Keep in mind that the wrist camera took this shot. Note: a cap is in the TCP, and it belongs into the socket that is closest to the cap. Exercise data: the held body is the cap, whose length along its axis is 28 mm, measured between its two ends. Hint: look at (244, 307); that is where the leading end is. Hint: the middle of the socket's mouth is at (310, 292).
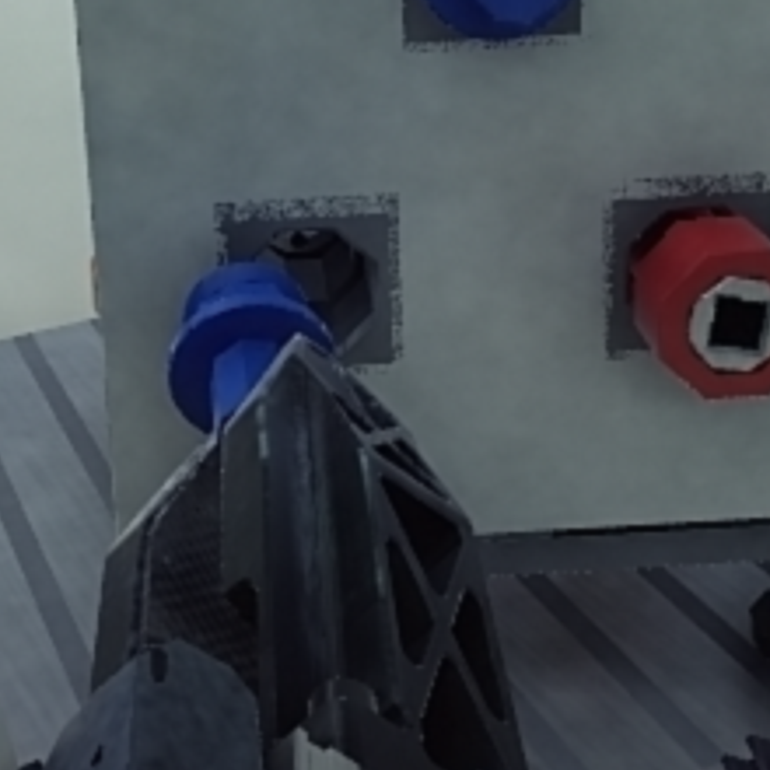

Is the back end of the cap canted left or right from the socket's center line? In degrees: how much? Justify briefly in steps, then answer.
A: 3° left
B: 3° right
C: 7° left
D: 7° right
Leading end at (244, 307)
10 mm back along its center line: (249, 349)
If it were straight, that would be at (245, 339)
The difference has a component of 3.9 px right
At about 7.23 px/mm, that's 3.9 / 7.23 = 0.5 mm
Its back end leans asin(0.5 / 10) = 3° that way, so its leading end points left
=> B
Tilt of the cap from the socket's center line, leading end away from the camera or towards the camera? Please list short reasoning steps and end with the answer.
If it were straight, the cap would be seen about 25° from end-on
It's seen about 35° from end-on
Its back end leans 35 - 25 = 10° away from the camera, so its leading end points towards the camera
=> towards
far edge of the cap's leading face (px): (248, 356)
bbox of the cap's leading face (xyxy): [185, 257, 303, 356]
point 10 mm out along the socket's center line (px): (314, 322)
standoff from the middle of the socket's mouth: 4.9 mm
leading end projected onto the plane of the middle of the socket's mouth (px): (244, 292)
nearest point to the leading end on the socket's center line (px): (312, 306)
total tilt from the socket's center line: 10°
